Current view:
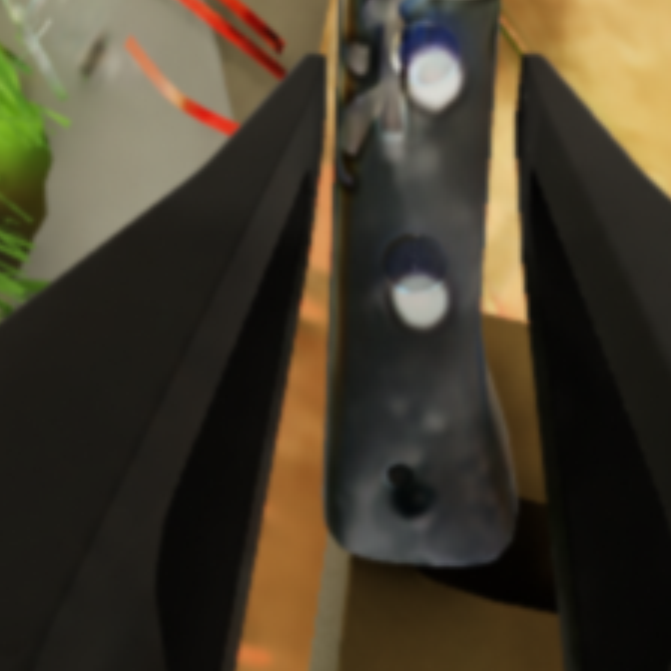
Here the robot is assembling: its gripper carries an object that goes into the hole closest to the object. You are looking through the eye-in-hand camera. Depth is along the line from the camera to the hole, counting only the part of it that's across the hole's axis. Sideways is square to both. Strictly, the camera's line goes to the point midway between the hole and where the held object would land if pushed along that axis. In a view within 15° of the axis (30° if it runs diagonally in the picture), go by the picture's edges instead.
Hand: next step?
Swing the object's tail end 4° right, pivoting on its leading end. Shift the object 15.9 mm right and 7.8 mm to the far side. Then push it straight in.
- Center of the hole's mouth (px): [508, 546]
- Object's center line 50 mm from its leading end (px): [448, 247]
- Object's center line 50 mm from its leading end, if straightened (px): [469, 255]
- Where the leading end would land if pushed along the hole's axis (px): [400, 541]
